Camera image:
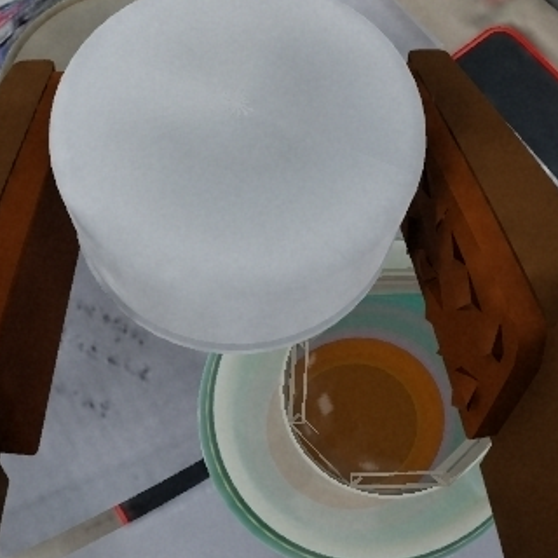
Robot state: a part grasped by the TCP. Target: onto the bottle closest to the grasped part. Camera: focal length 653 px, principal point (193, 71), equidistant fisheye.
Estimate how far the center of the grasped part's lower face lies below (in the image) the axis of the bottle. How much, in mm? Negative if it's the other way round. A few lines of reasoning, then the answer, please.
Leading end at (236, 199), bottle at (404, 376)
Gap along the axis ≈ 11.3 mm
Pushed straight on, it lands at (251, 236)
Its miss has a component of 154.6 px toward the top of the picture
Scale that way ≈ 9.13 px/mm
Offset = 154.6 / 9.13 = 16.9 mm
Answer: -16.9
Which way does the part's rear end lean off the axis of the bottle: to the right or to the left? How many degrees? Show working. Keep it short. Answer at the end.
Leading end at (236, 199)
10 mm back along its center line: (237, 145)
If it were straight, that would be at (218, 154)
The difference has a component of 18.6 px to the right
At about 12.14 px/mm, that's 18.6 / 12.14 = 1.5 mm
Its rear end leans asin(1.5 / 10) = 9° that way, so its leading end points to the left
Answer: right, 9°
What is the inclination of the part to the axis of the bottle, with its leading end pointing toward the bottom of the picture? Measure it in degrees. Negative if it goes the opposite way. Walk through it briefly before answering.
Leading end at (236, 199)
10 mm back along its center line: (237, 145)
If it were straight, that would be at (218, 154)
The difference has a component of 8.6 px toward the top of the picture
At about 10.97 px/mm, that's 8.6 / 10.97 = 0.8 mm
Its rear end leans asin(0.8 / 10) = 5° that way, so its leading end points toward the bottom of the picture
Answer: 5
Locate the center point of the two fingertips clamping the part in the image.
(233, 116)
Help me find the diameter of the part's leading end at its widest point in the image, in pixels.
317 px
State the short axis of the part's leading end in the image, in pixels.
282 px
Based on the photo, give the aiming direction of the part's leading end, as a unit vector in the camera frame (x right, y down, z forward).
[0.05, 0.61, 0.79]
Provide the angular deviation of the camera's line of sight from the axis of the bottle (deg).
8°
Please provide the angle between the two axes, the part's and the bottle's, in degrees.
10°
